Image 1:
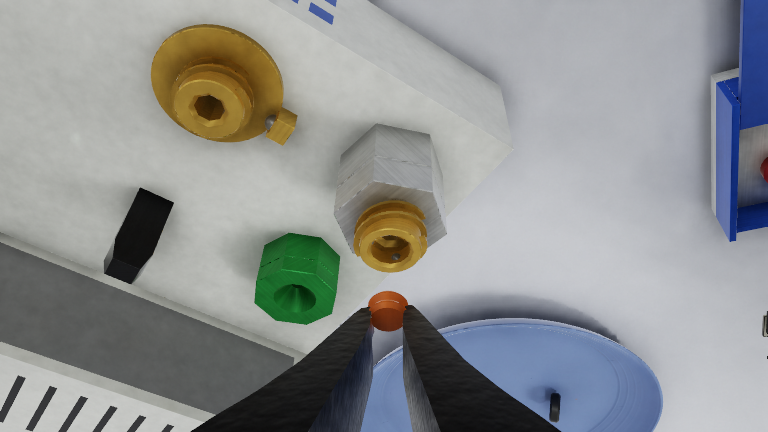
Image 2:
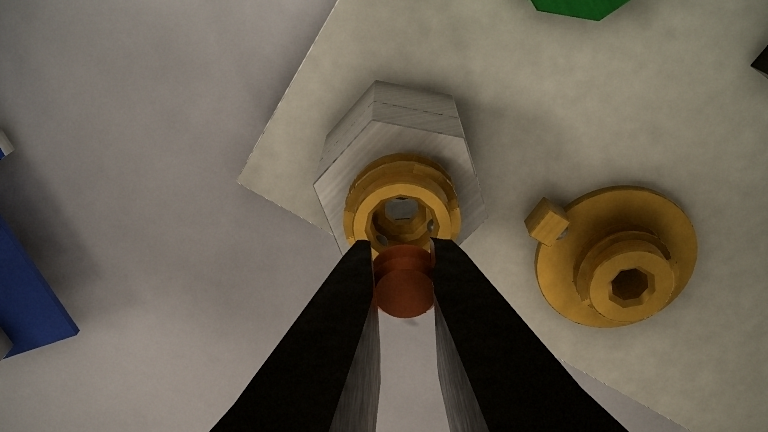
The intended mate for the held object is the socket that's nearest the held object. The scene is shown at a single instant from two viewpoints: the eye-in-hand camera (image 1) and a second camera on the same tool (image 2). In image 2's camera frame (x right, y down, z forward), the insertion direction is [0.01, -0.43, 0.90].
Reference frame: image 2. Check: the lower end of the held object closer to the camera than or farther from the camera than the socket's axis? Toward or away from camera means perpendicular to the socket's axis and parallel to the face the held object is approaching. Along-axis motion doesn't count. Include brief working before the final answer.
Image 2: leading end at (404, 269), socket at (402, 228)
Image 1: leading end at (388, 302), socket at (390, 251)
Let g be the gap along the axis, d the offset away from image 2's camera, and s the offset to the right in image 2
s ≈ 0.2 mm
In image 2 it looks 7.1 mm out along the axis: 0.45 g + 0.89 d = 7.1
In image 1 it looks 15.2 mm out along the axis: 0.71 g - 0.71 d + 0.01 s = 15.2
Solving: g = 19.5 mm, d = -1.9 mm
Answer: closer
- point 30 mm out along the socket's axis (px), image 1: (388, 326)
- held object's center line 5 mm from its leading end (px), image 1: (387, 314)
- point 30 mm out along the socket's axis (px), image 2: (404, 313)
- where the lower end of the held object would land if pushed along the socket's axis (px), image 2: (403, 220)
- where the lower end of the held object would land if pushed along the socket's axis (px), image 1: (389, 256)
